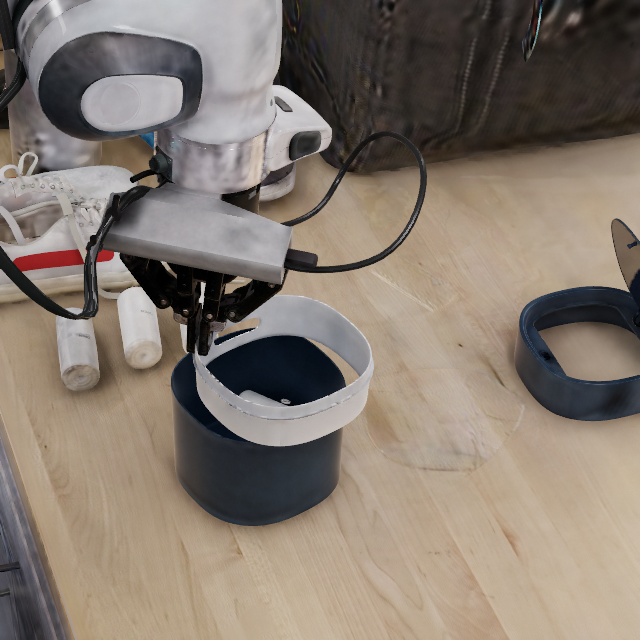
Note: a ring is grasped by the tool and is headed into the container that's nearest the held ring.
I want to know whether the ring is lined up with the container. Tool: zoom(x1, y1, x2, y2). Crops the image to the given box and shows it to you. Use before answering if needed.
zoom(200, 260, 580, 640)
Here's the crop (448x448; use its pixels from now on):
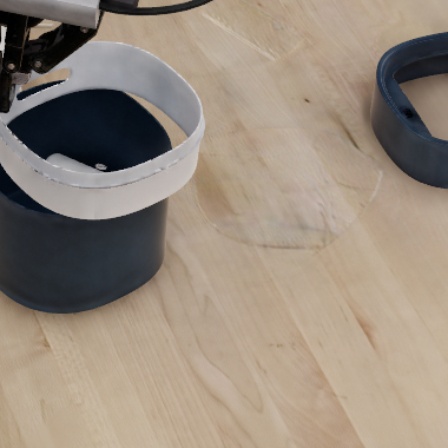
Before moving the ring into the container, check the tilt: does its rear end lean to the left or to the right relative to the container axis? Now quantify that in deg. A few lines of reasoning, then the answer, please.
Lower end at [96, 151]
30 mm back along its center line: [98, 117]
If it were straight, that would be at [97, 118]
The difference has a component of 0.6 px to the right
At about 1.5 px/mm, that's 0.6 / 1.5 = 0.4 mm
Its rear end leans asin(0.4 / 30) = 1° that way, so its lower end points to the left
=> right, 1°
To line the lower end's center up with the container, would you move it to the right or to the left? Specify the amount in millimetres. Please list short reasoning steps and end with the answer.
Lower end at [96, 151], container at [68, 145]
Gap along the axis ≈ 20.4 mm
Pushed straight in, it lands at [96, 174]
Its miss has a component of 28.2 px to the right
Scale that way ≈ 1.46 px/mm
Offset = 28.2 / 1.46 = 19.3 mm
=> left, 19.3 mm
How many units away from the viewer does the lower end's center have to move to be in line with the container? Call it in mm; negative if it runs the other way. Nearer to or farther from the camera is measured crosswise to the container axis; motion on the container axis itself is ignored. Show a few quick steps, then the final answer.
Lower end at [96, 151], container at [68, 145]
Gap along the axis ≈ 20.4 mm
Pushed straight in, it lands at [96, 174]
Its miss has a component of 27.8 px toward the viewer
Scale that way ≈ 0.98 px/mm
Offset = 27.8 / 0.98 = 28.4 mm
=> +28.4
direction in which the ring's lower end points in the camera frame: [-0.05, 0.78, 0.63]
